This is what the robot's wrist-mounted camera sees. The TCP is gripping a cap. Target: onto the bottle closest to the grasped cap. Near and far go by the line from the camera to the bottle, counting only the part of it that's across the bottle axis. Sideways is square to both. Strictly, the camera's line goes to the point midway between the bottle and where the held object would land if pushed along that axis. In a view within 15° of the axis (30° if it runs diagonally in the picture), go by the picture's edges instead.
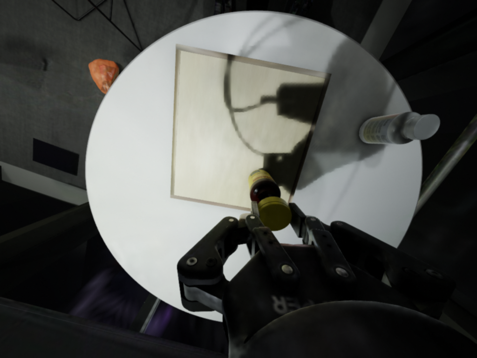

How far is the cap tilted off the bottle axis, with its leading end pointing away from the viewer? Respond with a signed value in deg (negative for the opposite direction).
-7

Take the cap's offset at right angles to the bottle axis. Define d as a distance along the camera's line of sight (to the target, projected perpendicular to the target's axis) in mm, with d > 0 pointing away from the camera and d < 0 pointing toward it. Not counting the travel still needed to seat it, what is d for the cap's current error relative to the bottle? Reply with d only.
-6.0

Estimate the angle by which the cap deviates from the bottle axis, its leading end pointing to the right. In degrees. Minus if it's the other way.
+5
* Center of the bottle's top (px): (267, 200)
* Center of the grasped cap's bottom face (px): (272, 210)
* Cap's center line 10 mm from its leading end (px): (273, 215)
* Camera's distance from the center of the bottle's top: 21.5 cm
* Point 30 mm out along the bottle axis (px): (271, 210)

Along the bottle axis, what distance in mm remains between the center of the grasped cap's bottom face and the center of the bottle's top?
Unclear at this size: probably 28 to 51 mm. A closer look would settle it.
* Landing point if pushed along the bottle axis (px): (266, 197)
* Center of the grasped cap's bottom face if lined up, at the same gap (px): (273, 214)
